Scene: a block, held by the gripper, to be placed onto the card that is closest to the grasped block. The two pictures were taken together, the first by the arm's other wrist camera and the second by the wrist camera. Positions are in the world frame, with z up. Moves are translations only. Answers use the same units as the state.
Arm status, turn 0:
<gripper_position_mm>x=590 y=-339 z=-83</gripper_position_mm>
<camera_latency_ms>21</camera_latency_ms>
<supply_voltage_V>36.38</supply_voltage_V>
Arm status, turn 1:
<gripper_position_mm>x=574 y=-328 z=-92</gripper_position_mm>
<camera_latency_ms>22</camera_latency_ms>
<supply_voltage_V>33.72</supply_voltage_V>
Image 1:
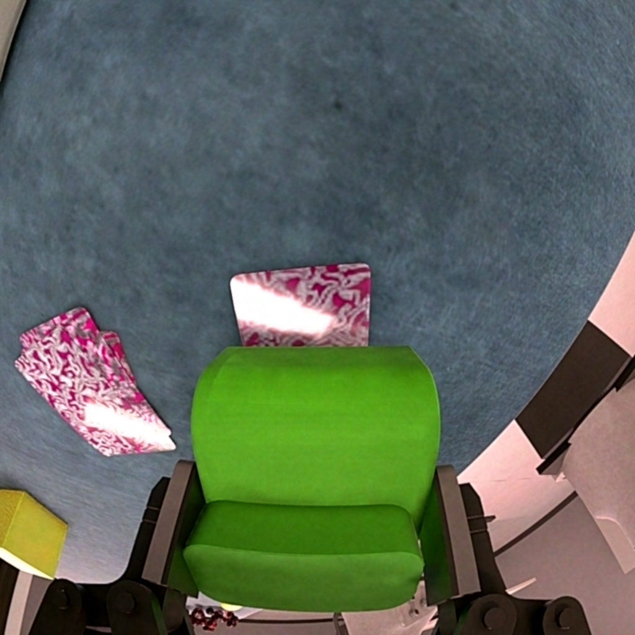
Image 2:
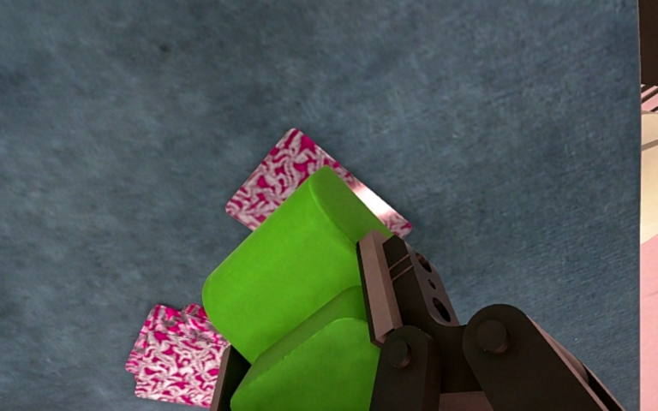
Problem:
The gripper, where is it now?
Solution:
x=574 y=-328 z=-92

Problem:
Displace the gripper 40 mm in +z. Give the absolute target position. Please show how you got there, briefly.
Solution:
Now at x=574 y=-328 z=-92
Move by x=0 y=0 z=40
x: 574 + 0 = 574
y: -328 + 0 = -328
z: -92 + 40 = -52
Answer: x=574 y=-328 z=-52

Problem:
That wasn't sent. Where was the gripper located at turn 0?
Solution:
x=590 y=-339 z=-83
